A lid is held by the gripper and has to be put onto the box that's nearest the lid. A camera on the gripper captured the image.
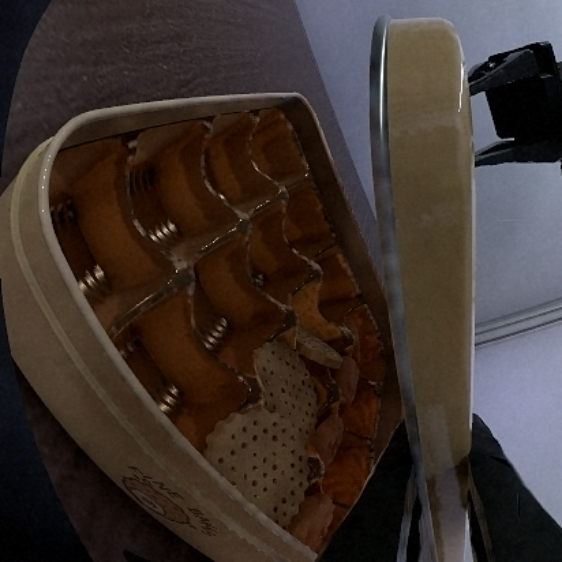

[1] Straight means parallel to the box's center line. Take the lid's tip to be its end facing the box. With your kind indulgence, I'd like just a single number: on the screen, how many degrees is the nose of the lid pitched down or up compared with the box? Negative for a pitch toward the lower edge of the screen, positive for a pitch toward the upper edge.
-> +13°
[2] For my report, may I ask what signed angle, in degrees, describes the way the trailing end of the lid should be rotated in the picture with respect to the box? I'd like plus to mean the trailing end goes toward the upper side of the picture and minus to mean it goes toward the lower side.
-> +13°
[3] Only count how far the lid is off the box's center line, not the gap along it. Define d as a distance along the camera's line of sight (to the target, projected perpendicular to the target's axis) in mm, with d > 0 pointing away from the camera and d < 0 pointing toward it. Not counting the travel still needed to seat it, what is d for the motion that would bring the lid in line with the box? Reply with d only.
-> -11.8
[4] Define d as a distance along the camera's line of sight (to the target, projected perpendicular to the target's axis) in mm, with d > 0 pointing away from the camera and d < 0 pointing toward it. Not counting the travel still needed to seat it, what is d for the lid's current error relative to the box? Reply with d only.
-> 11.8
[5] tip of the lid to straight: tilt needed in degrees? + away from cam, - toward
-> +8°
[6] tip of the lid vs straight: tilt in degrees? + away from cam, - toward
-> -8°
